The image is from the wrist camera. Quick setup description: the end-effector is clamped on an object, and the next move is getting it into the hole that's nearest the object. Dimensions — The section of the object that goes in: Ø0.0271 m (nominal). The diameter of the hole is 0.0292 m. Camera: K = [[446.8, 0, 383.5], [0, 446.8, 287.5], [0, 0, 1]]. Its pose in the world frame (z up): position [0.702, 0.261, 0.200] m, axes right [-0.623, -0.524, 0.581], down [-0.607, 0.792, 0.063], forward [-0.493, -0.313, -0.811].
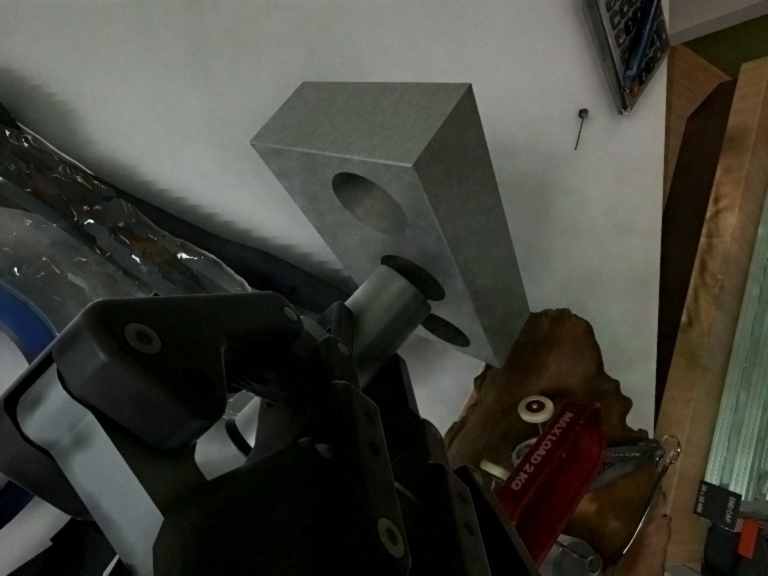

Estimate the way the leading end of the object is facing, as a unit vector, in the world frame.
[-0.04, -0.97, 0.23]
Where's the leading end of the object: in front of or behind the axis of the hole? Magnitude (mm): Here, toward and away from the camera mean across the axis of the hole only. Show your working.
Leading end at [406, 287], hole at [412, 278]
Gap along the axis ≈ 3.8 mm
Pushed straight in, it lands at [411, 279]
Its miss has a component of 1.4 px away from the viewer
Scale that way ≈ 0.92 px/mm
Offset = 1.4 / 0.92 = 1.5 mm
So: behind, 1.5 mm
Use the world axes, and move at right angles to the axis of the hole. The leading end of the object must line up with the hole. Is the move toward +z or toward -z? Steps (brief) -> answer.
Move to the right ≈ 0.0 mm, along [-0.83, 0.00, 0.56]
Move away from the viewer ≈ -1.5 mm, along [-0.56, 0.00, -0.83]
z: 0.0 × 0.56 + -1.5 × -0.83 = 1.2 mm
So: +z
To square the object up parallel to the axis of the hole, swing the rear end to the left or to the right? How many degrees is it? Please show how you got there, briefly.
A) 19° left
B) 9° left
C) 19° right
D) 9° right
Leading end at [406, 287]
30 mm back along its center line: [354, 344]
If it were straight, that would be at [365, 351]
The difference has a component of 13.0 px to the left
At about 2.65 px/mm, that's 13.0 / 2.65 = 4.9 mm
Its rear end leans asin(4.9 / 30) = 9° that way, so its leading end points to the right
So: D
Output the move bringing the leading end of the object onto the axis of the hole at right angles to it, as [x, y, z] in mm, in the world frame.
[0.8, 0.0, 1.3]
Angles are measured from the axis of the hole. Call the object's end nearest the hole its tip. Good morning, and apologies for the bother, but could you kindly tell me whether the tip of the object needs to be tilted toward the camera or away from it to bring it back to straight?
Away
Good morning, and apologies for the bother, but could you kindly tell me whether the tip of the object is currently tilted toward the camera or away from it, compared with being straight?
Toward
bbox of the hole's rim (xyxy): [380, 254, 445, 301]
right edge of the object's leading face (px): [432, 310]
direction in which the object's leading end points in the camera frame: [0.67, -0.73, 0.14]
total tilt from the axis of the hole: 13°
